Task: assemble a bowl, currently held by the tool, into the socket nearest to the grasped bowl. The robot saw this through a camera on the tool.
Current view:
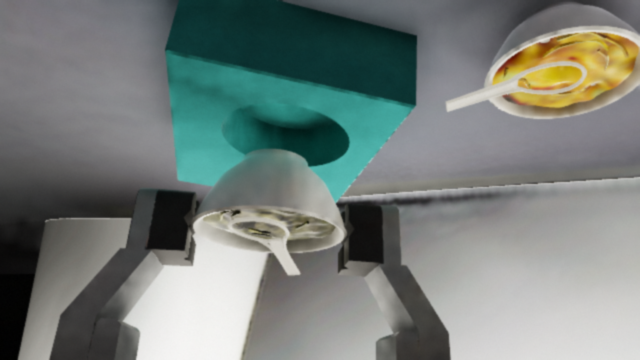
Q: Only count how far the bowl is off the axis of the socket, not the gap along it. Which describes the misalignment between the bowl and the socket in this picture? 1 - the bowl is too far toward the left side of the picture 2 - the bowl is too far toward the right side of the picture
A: 1
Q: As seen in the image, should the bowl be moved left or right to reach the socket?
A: Right
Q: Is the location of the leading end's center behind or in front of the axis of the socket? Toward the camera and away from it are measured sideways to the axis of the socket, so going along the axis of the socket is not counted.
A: In front
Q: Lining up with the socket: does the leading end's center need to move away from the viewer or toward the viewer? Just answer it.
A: Away
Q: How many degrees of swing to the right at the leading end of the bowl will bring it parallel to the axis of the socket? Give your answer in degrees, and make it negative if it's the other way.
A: 3
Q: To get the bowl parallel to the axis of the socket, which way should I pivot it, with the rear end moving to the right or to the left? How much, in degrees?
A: Left, 3°
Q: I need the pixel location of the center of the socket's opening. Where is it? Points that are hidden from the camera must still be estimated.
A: (285, 139)
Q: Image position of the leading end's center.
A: (275, 163)
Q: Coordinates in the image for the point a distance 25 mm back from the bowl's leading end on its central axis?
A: (268, 245)
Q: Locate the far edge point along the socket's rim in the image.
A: (281, 165)
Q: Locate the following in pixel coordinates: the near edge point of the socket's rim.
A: (291, 104)
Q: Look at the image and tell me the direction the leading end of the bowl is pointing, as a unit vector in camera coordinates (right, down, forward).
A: [0.03, -0.92, 0.40]
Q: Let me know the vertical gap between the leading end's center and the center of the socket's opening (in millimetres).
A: 14.2 mm
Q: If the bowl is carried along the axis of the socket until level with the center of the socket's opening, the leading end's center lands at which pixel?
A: (281, 122)
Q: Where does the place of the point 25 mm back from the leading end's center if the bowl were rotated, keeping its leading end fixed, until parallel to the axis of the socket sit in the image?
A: (263, 244)
